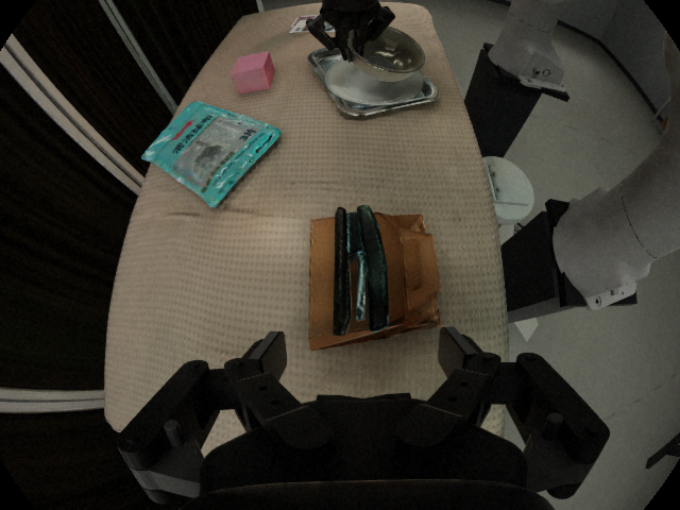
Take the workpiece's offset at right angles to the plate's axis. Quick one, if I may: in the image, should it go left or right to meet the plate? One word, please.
left
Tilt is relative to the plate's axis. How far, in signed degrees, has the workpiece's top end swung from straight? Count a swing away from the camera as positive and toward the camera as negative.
-9°
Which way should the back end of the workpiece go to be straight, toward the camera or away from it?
Away from the camera, by 9°.
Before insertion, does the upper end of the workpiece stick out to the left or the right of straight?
right
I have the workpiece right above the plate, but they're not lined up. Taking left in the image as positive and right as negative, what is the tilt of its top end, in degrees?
-13°
